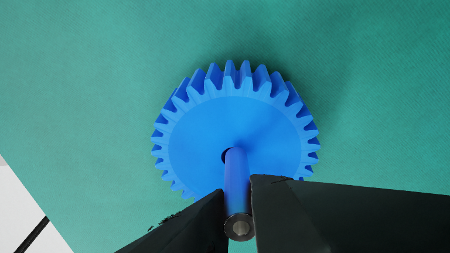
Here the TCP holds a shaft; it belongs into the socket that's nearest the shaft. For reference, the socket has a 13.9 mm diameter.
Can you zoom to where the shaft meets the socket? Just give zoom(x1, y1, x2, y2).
zoom(170, 120, 300, 250)
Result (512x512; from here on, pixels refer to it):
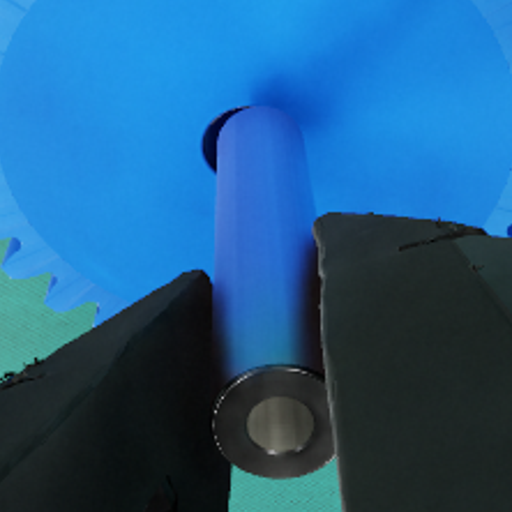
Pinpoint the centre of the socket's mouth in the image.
(251, 147)
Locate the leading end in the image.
(260, 144)
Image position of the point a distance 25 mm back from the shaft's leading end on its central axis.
(267, 243)
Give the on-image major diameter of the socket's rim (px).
93 px
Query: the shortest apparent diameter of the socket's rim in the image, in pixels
75 px
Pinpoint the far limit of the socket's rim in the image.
(251, 184)
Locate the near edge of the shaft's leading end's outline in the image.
(261, 104)
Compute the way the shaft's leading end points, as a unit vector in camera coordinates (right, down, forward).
[0.01, -0.32, 0.95]
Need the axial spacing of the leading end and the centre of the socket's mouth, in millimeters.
5.9 mm
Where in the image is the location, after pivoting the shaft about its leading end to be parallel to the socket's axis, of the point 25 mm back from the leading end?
(259, 276)
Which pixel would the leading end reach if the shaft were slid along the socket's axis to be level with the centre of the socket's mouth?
(261, 119)
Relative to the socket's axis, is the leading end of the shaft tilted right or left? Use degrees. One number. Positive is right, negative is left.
-2
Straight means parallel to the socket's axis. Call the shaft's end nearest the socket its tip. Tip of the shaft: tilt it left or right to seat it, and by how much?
Right by 2°
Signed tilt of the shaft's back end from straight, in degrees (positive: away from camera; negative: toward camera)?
-11°
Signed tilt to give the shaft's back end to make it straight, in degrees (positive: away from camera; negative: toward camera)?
+11°
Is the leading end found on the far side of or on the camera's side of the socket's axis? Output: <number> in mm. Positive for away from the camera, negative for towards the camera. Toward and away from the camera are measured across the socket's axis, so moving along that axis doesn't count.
-5.1
